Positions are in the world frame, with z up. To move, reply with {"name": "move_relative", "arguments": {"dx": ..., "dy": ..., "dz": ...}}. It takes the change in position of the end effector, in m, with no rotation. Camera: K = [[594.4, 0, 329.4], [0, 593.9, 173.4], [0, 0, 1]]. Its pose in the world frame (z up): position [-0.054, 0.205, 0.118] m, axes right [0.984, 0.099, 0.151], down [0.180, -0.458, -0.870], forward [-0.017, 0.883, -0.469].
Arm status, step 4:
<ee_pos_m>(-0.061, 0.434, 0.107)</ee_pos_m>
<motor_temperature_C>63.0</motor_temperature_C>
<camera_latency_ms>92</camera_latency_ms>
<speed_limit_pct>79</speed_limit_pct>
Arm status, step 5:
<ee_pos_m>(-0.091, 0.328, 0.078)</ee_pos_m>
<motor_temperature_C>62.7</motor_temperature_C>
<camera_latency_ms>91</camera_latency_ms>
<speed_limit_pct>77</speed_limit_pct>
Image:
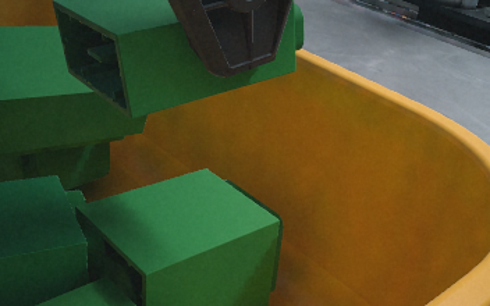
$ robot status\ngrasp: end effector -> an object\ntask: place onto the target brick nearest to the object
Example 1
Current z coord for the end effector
0.078 m
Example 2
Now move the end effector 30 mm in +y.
{"name": "move_relative", "arguments": {"dx": 0.000, "dy": 0.030, "dz": 0.000}}
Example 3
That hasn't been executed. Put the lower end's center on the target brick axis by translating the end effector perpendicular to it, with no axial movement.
{"name": "move_relative", "arguments": {"dx": 0.001, "dy": 0.000, "dz": 0.000}}
